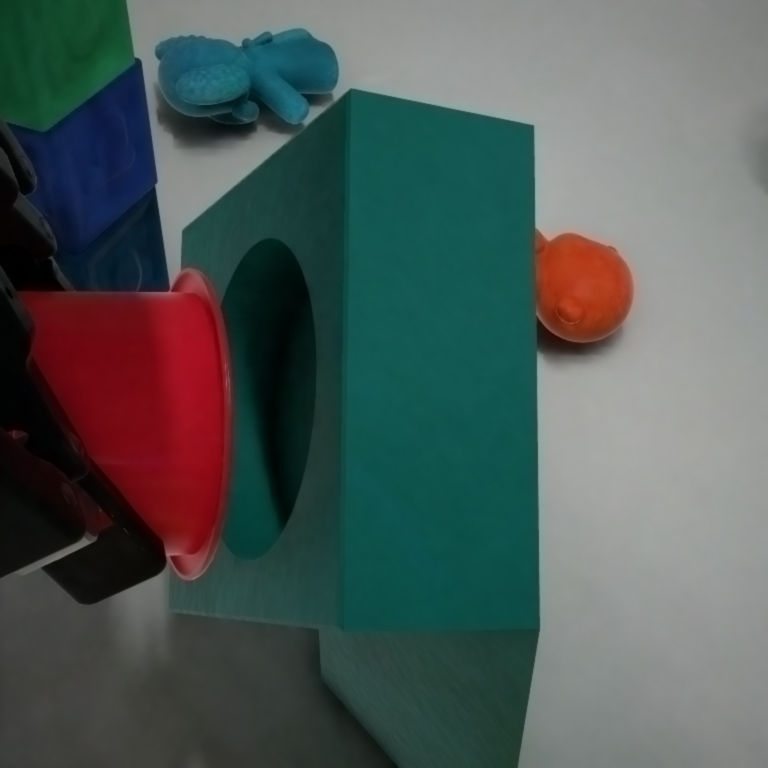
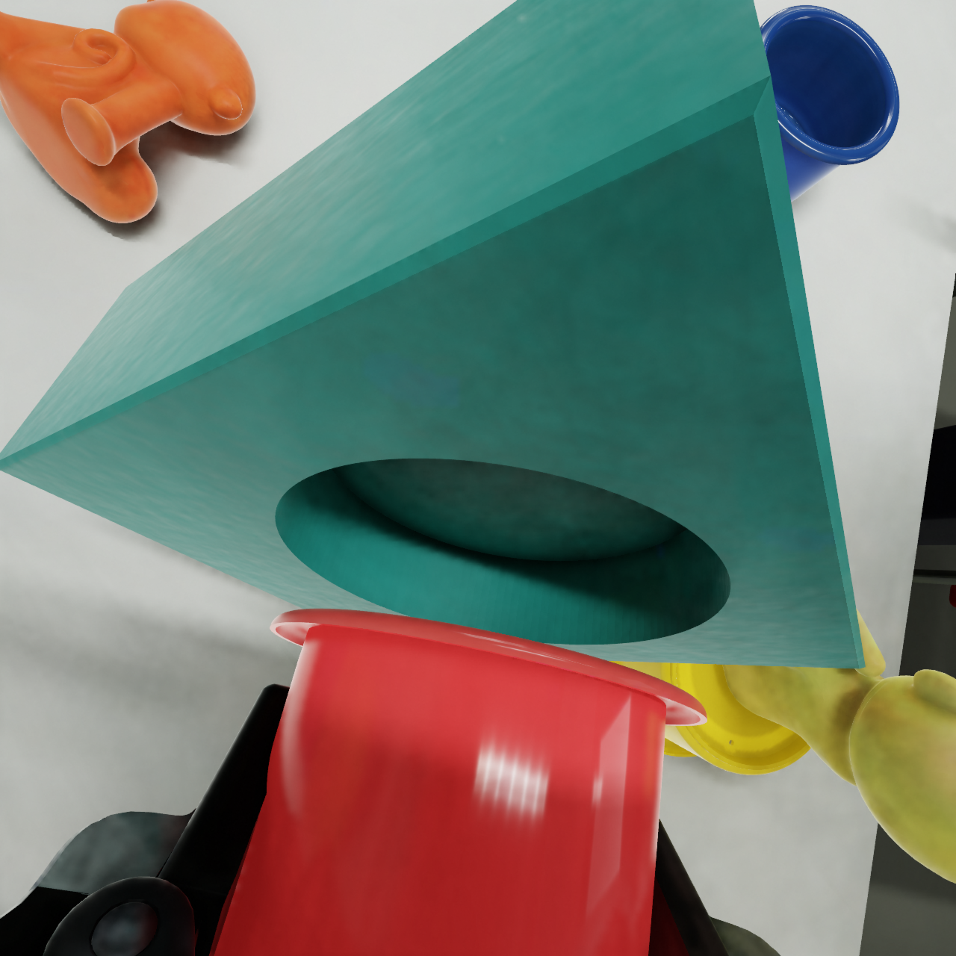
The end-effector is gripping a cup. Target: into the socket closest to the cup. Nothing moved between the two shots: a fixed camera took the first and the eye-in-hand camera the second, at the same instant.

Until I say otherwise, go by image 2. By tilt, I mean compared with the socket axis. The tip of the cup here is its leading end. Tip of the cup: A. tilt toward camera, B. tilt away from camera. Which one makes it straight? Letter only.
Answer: B

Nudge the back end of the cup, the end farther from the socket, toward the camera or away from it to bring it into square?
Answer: Toward the camera

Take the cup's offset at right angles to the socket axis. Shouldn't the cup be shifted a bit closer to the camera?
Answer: Yes

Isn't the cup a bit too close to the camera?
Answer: No

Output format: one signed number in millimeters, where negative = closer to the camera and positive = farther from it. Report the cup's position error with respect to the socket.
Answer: 7.0

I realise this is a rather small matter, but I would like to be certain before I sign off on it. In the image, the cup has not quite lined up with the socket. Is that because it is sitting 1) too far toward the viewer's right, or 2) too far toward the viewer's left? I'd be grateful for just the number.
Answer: 1

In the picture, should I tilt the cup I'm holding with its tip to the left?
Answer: Yes

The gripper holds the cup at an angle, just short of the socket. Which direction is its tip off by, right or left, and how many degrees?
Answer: Right, 1.5 degrees
